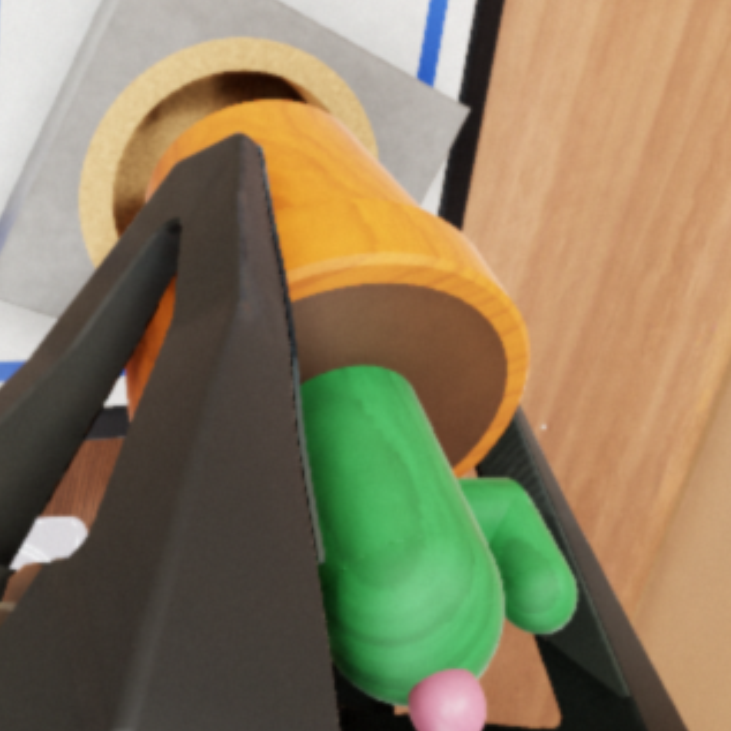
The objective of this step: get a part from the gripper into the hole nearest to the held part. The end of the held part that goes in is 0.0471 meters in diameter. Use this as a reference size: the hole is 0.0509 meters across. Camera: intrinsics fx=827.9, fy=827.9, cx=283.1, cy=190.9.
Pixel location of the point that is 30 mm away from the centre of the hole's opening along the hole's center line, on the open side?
[291, 243]

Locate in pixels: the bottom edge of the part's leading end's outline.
[253, 286]

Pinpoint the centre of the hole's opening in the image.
[238, 195]

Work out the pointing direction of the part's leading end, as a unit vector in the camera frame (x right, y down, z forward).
[-0.23, -0.55, 0.80]

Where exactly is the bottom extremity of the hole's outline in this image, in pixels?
[240, 310]

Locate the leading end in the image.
[259, 198]

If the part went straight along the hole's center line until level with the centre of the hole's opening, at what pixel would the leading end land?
[246, 188]

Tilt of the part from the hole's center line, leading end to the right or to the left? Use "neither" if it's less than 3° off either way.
right

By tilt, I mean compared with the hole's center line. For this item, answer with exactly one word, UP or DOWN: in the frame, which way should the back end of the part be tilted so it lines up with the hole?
UP

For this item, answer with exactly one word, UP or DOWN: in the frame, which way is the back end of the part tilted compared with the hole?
DOWN

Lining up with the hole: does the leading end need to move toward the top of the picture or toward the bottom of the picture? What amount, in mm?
1.4 mm down

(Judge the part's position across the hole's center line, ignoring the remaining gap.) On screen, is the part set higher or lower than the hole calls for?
higher
